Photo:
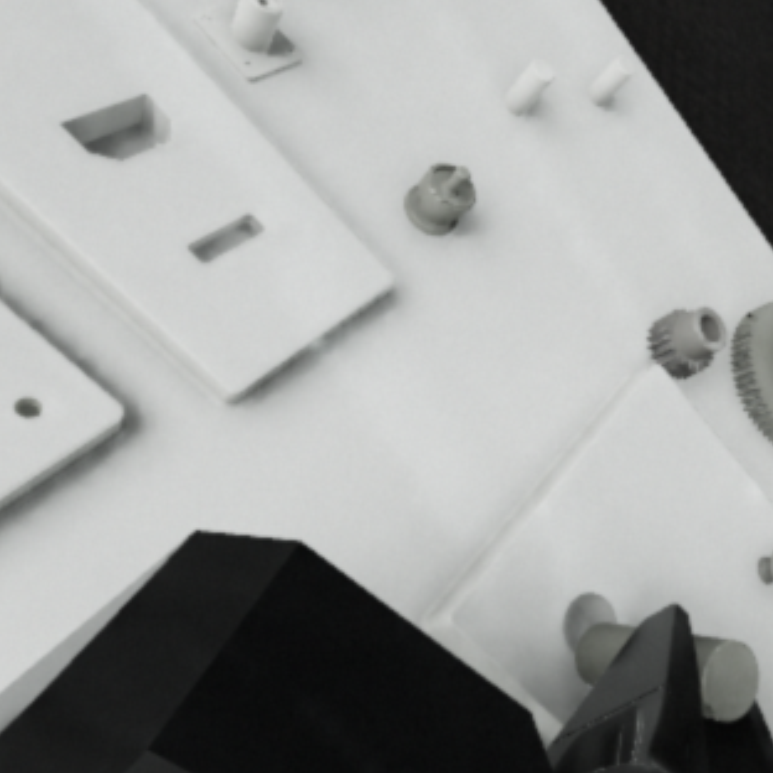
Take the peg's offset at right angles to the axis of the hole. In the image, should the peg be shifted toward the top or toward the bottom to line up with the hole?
Toward the top
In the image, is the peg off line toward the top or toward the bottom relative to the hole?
Toward the bottom
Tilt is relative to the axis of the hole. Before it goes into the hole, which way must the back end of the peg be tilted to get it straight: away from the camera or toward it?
The back end must be tilted 3° away from the camera.
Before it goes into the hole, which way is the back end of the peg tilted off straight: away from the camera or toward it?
The back end is tilted 3° toward the camera.
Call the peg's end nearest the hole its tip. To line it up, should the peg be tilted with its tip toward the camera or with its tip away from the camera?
Tilt it 3° with its tip toward the camera.
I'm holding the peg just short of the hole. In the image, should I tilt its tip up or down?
Down
